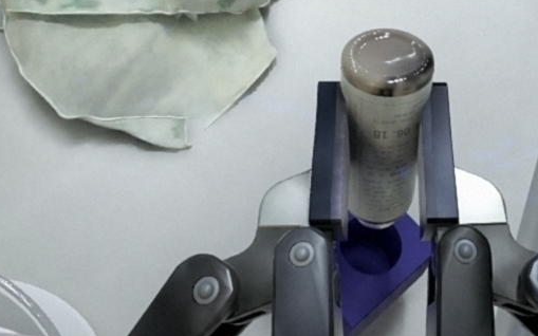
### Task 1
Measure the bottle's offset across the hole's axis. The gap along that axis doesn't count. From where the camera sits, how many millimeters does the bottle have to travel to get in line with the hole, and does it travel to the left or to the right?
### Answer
2.9 mm, to the right
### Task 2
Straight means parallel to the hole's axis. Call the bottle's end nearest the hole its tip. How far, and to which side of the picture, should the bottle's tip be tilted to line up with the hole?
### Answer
10° to the left
